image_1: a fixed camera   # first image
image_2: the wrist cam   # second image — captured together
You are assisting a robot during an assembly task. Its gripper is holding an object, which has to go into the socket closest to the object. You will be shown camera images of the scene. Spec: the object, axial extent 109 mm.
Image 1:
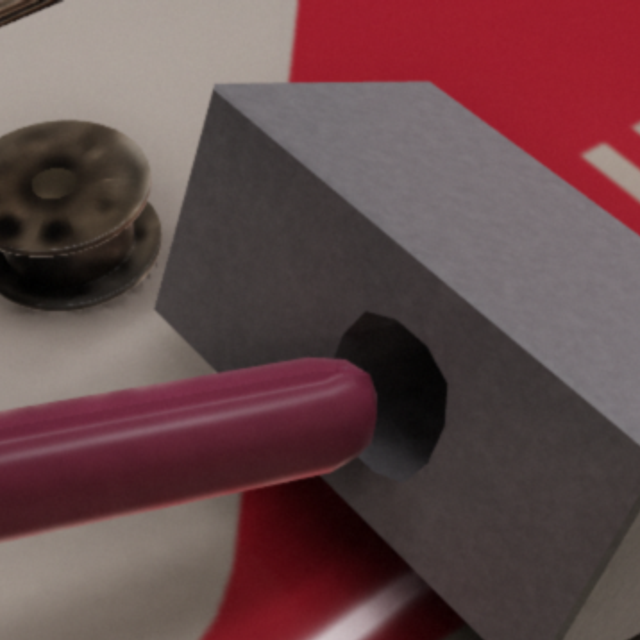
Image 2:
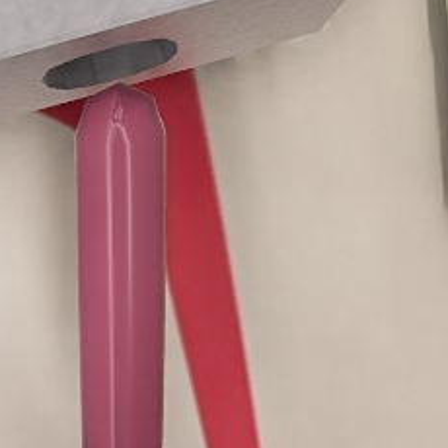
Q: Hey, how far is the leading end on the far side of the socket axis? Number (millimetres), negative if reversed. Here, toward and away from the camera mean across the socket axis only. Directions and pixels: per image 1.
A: -0.3
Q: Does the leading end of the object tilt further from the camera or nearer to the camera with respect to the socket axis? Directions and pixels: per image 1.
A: nearer
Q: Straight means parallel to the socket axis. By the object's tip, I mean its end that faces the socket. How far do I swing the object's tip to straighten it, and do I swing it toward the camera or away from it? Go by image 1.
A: 19°, away from the camera
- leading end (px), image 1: (373, 404)
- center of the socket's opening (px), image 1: (384, 397)
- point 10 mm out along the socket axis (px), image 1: (309, 416)
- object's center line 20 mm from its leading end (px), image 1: (176, 442)
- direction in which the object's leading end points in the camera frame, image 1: [0.90, -0.21, 0.39]
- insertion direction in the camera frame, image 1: [0.71, -0.23, 0.67]
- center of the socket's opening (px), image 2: (111, 66)
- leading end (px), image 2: (120, 82)
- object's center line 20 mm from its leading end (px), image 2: (122, 258)
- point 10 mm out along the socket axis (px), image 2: (134, 153)
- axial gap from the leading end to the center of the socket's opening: 2.0 mm
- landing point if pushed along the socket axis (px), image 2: (115, 65)
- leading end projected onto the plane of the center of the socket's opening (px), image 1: (387, 401)
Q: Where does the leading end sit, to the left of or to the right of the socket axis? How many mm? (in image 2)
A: 0.5 mm right
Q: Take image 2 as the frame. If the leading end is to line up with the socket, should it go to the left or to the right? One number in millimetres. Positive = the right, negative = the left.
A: -0.5
